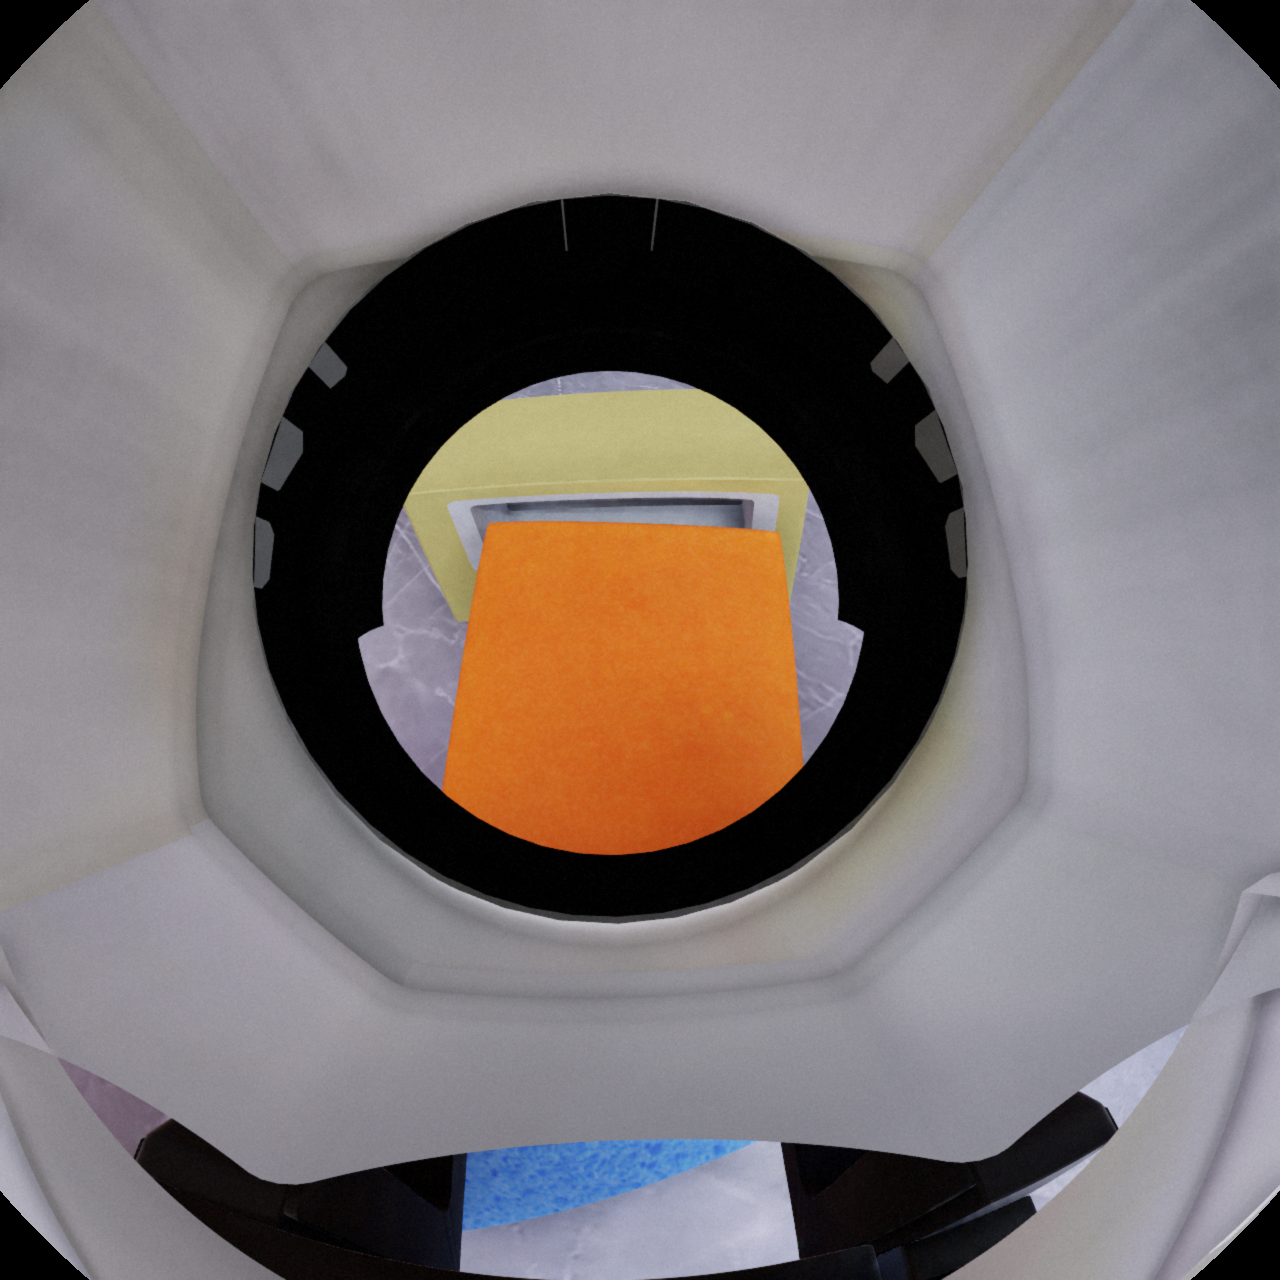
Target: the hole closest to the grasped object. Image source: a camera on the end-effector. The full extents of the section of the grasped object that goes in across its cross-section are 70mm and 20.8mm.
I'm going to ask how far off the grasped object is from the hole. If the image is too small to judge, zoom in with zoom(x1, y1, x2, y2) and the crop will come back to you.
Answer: zoom(370, 420, 910, 960)
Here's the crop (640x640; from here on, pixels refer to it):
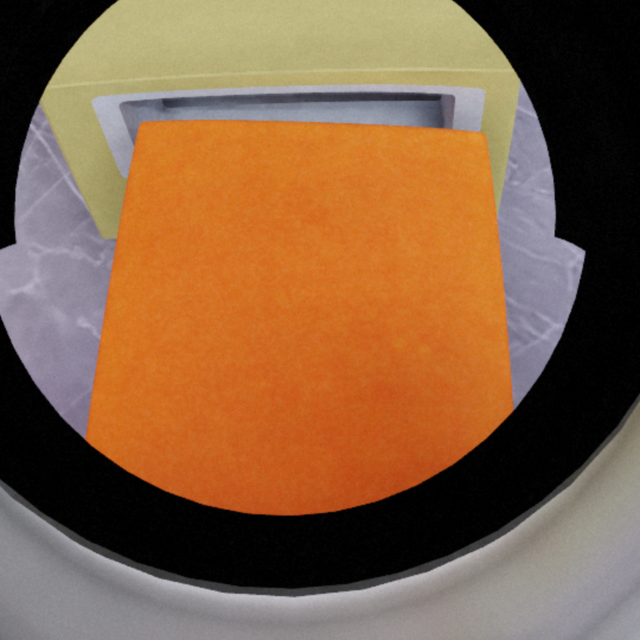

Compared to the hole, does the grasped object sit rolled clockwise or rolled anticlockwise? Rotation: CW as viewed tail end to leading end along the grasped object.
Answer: Clockwise

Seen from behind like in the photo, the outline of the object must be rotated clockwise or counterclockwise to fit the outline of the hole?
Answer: counterclockwise

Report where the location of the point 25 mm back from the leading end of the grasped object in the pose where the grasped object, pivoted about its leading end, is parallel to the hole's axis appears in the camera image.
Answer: [304, 242]

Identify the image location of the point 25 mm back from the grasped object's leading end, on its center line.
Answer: [308, 253]

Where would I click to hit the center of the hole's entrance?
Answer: [286, 132]

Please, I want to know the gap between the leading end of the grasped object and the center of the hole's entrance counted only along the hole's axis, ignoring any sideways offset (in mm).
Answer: 5.1 mm

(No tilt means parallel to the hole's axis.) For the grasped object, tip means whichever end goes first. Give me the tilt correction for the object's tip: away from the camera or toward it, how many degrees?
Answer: Away from the camera, 8°

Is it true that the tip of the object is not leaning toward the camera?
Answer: No

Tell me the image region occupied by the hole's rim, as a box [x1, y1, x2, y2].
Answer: [117, 91, 456, 172]

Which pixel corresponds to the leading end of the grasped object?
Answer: [312, 149]

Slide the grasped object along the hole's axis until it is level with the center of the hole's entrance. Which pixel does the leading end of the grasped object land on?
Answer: [314, 133]

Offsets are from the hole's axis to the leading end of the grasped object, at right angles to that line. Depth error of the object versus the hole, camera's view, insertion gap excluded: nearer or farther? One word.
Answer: nearer

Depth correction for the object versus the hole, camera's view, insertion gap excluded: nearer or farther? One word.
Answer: farther

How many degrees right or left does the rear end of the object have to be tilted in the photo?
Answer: 2° left.

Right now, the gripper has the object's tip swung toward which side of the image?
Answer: Left

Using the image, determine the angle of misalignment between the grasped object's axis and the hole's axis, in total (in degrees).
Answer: 8°
